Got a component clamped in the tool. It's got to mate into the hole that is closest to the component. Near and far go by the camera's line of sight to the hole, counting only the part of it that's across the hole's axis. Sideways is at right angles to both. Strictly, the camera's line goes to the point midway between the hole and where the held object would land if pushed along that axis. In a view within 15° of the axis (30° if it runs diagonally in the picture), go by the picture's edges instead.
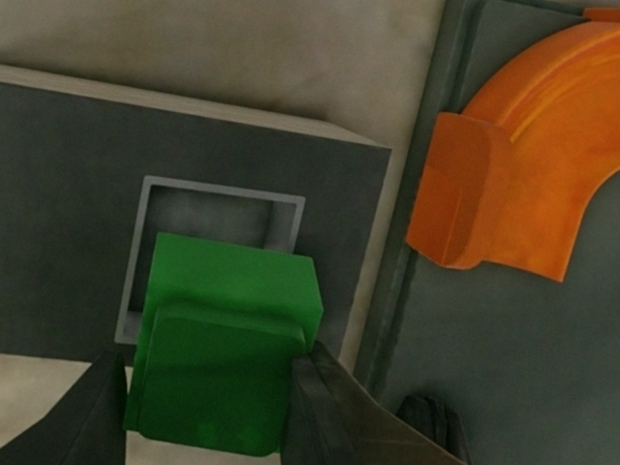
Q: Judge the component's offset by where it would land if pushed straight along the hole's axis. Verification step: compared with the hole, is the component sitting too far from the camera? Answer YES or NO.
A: YES
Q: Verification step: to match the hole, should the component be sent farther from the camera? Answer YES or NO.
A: NO
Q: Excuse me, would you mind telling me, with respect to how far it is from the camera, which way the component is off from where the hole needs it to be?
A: Too far from the camera
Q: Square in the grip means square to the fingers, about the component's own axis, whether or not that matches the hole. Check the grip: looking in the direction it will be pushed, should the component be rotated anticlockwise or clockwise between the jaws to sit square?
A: It should be rotated anticlockwise between the jaws.
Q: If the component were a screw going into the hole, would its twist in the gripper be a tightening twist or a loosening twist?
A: It would be a tightening twist of 13.0 degrees.
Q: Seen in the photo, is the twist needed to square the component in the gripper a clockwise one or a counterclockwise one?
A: It's a counterclockwise twist.
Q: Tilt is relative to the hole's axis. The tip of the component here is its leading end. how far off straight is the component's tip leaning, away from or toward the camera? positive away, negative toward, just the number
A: -2.8°
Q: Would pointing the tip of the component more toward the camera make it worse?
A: Yes
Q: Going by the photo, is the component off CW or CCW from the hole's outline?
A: It's off 1.6° CCW.
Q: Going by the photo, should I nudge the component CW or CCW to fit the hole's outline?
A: Nudge it 1.6° CW.
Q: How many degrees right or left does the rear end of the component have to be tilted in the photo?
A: 14.9° right.
